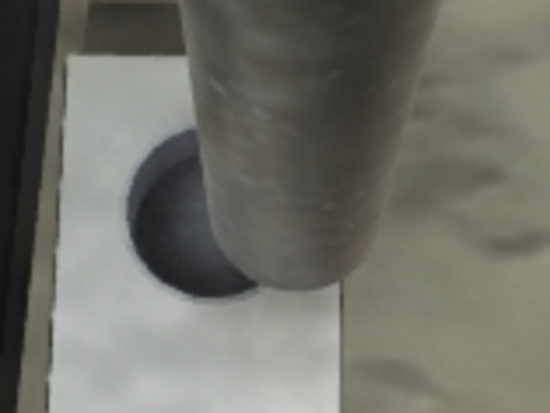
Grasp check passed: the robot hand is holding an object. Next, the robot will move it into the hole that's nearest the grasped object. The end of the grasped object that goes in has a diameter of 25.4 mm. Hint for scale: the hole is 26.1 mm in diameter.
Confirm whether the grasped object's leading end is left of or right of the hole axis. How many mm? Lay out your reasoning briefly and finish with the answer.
Leading end at (295, 203), hole at (213, 210)
Gap along the axis ≈ 13.8 mm
Pushed straight in, it lands at (295, 222)
Its miss has a component of 81.8 px right
Scale that way ≈ 6.63 px/mm
Offset = 81.8 / 6.63 = 12.3 mm
Answer: 12.3 mm right

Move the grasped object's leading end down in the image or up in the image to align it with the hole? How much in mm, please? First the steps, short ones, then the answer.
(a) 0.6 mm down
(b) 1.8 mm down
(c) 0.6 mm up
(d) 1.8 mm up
Leading end at (295, 203), hole at (213, 210)
Gap along the axis ≈ 13.8 mm
Pushed straight in, it lands at (295, 222)
Its miss has a component of 11.7 px down in the image
Scale that way ≈ 6.63 px/mm
Offset = 11.7 / 6.63 = 1.8 mm
Answer: d

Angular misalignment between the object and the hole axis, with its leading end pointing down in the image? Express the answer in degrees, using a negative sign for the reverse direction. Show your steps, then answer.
Leading end at (295, 203)
50 mm back along its center line: (303, 132)
If it were straight, that would be at (299, 125)
The difference has a component of 7.2 px down in the image
At about 7.9 px/mm, that's 7.2 / 7.9 = 0.9 mm
Its back end leans asin(0.9 / 50) = 1° that way, so its leading end points up in the image
Answer: -1

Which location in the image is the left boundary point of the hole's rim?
(126, 211)

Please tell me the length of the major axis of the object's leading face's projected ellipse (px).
176

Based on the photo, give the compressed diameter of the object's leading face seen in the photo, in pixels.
172

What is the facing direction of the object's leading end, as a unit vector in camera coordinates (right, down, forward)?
[0.02, 0.36, 0.93]
